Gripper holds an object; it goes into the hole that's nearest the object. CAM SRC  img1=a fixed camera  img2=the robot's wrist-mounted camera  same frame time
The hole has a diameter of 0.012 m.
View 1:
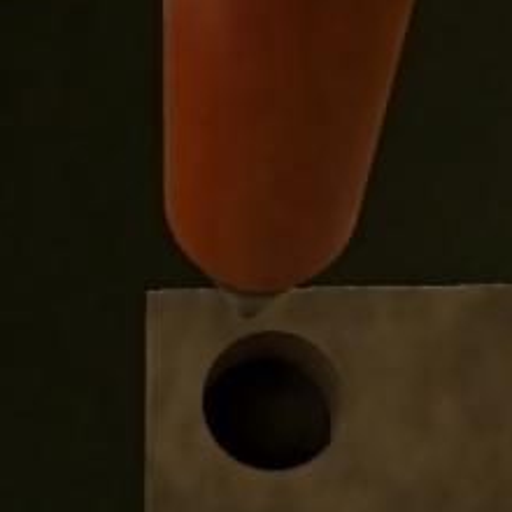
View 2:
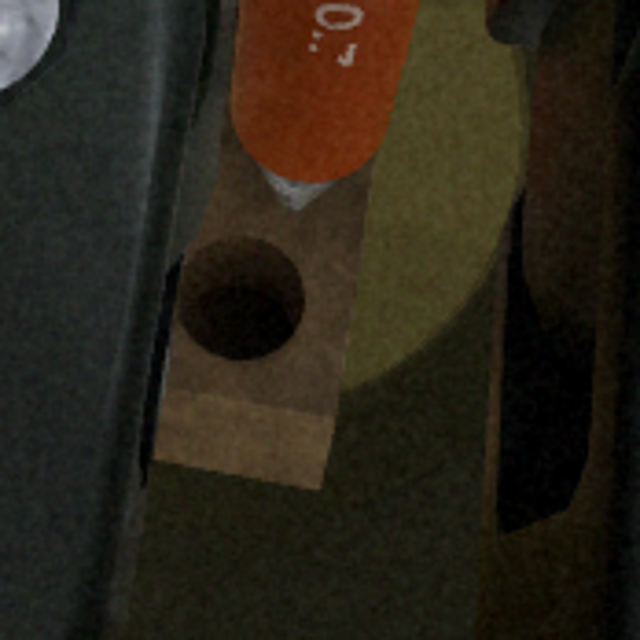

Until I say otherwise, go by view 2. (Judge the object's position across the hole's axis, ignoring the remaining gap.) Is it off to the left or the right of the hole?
right

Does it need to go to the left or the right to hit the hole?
left

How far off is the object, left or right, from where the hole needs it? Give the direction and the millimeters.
3.4 mm right

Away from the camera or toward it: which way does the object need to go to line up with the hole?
away

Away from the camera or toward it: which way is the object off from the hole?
toward

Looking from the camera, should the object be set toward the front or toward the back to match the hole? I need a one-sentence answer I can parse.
It should be set toward the back.

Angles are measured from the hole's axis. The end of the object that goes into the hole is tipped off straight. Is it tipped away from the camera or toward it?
away

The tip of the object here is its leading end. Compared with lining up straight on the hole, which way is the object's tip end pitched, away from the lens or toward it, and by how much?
Away from the lens, 5°
